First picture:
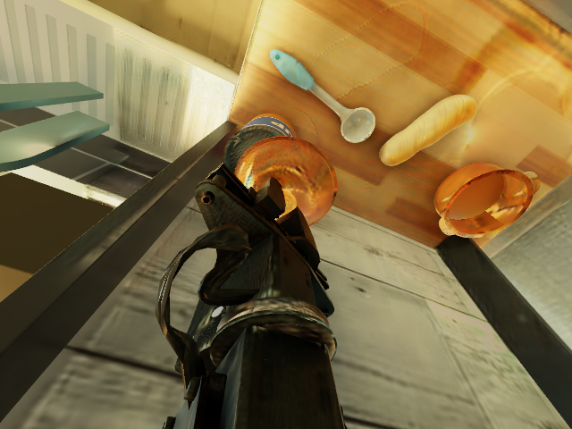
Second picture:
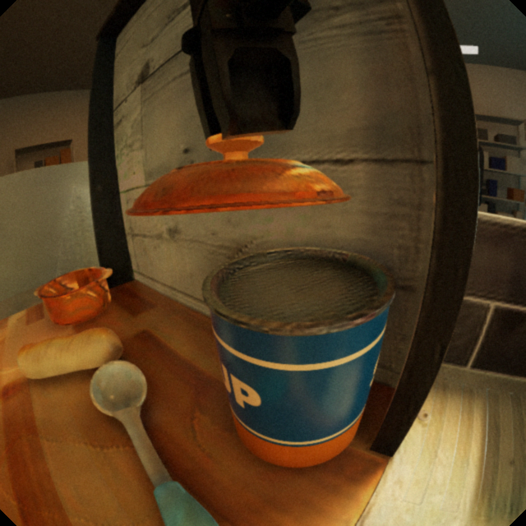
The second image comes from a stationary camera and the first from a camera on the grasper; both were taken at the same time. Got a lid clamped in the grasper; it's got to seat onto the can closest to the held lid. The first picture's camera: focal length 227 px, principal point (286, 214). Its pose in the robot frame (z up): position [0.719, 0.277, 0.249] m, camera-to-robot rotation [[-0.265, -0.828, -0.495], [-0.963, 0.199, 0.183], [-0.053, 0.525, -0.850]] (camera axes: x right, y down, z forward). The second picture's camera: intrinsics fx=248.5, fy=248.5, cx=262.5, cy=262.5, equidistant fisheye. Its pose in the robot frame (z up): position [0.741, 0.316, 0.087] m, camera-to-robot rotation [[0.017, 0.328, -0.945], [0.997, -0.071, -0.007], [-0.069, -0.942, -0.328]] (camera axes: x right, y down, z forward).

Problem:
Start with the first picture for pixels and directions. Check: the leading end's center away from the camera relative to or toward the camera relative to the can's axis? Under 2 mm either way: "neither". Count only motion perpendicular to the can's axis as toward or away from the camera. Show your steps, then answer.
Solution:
The first picture: leading end at (284, 188), can at (259, 165)
The second picture: leading end at (237, 199), can at (298, 273)
Let g be the gap along the axis, d the offset away from the first picture's camera, and s the offset to the right in the first picture
s ≈ 25.5 mm
In the first picture it looks 8.5 mm out along the axis: 0.37 g + 0.92 d - 0.15 s = 8.5
In the second picture it looks 28.6 mm out along the axis: 0.93 g + 0.34 d + 0.15 s = 28.6
Solving: g = 25.5 mm, d = 3.1 mm
=> away

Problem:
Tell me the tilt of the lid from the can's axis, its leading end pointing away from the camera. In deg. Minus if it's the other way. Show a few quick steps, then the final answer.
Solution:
Leading end at (284, 188)
10 mm back along its center line: (283, 194)
If it were straight, that would be at (283, 194)
The difference has a component of 0.3 px away from the camera
At about 1.15 px/mm, that's 0.3 / 1.15 = 0.3 mm
Its back end leans asin(0.3 / 10) = 2° that way, so its leading end points toward the camera
=> -2

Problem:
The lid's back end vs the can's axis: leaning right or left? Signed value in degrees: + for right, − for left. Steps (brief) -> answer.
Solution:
Leading end at (284, 188)
10 mm back along its center line: (283, 194)
If it were straight, that would be at (283, 194)
The difference has a component of 0.2 px left
At about 1.28 px/mm, that's 0.2 / 1.28 = 0.2 mm
Its back end leans asin(0.2 / 10) = 1° that way, so its leading end points right
=> -1
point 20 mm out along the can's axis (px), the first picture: (256, 173)
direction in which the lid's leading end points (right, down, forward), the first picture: [0.08, -0.54, 0.84]
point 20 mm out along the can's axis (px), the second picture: (296, 215)
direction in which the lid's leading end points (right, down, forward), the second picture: [0.04, 0.95, 0.32]
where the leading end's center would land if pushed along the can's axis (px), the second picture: (243, 262)
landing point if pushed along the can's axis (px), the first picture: (286, 176)
